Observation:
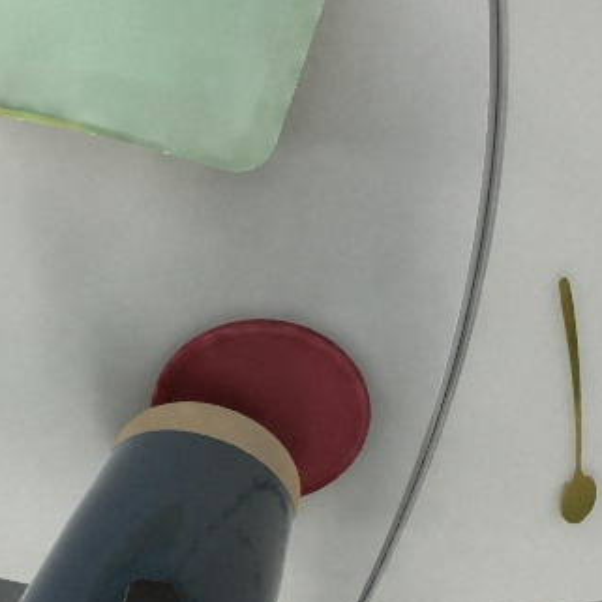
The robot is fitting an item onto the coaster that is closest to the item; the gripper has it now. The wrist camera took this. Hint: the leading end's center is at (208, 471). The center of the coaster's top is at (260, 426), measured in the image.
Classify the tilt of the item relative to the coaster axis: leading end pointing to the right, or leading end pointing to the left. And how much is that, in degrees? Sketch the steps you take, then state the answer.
Leading end at (208, 471)
50 mm back along its center line: (168, 571)
If it were straight, that would be at (192, 570)
The difference has a component of 24.1 px to the left
At about 2.91 px/mm, that's 24.1 / 2.91 = 8.3 mm
Its tail end leans asin(8.3 / 50) = 10° that way, so its leading end points to the right
Final answer: Right, 10°

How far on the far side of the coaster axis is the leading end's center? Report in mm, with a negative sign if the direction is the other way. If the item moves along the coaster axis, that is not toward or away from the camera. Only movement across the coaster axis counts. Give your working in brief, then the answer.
Leading end at (208, 471), coaster at (260, 426)
Gap along the axis ≈ 9.3 mm
Pushed straight on, it lands at (210, 457)
Its miss has a component of 35.0 px further from the camera
Scale that way ≈ 1.88 px/mm
Offset = 35.0 / 1.88 = 18.6 mm
Final answer: 18.6
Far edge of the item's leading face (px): (206, 525)
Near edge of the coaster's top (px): (271, 322)
